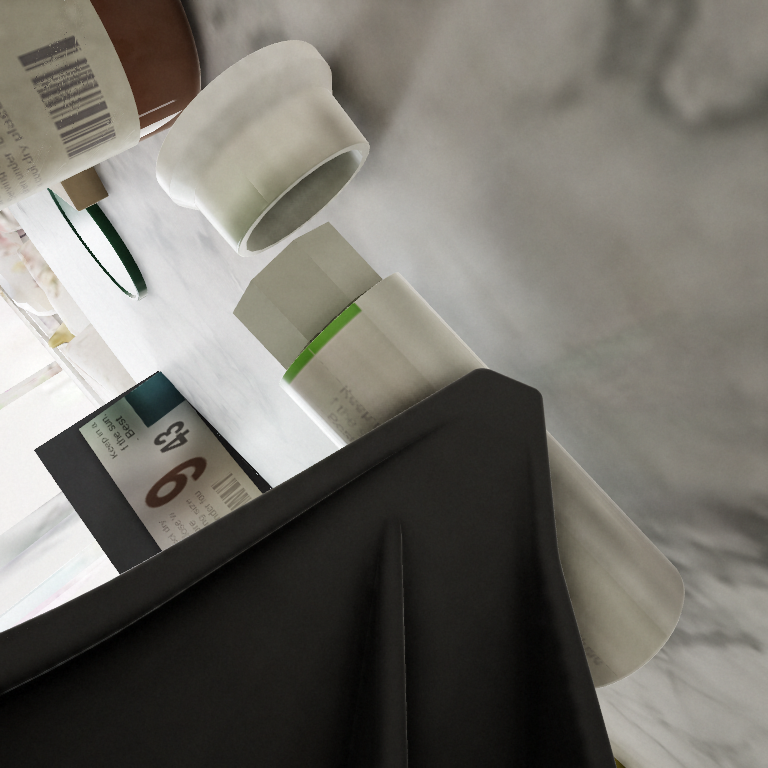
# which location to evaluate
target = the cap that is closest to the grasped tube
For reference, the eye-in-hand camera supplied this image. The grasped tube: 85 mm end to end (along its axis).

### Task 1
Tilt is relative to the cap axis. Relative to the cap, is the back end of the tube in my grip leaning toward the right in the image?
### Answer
Yes
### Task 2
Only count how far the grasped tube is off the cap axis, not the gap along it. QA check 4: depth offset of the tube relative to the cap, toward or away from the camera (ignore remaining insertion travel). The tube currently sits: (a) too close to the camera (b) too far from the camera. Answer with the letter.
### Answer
b
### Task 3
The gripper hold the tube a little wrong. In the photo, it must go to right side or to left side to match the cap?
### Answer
Right side
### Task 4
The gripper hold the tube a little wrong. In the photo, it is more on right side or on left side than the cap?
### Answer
Left side
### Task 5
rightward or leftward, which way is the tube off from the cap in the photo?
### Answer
leftward
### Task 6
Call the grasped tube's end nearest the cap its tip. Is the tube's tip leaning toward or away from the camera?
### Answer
It's leaning away from the camera.
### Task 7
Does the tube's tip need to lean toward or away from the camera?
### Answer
It needs to lean toward the camera.
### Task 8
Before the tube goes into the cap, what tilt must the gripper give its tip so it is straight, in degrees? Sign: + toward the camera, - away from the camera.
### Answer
+5°
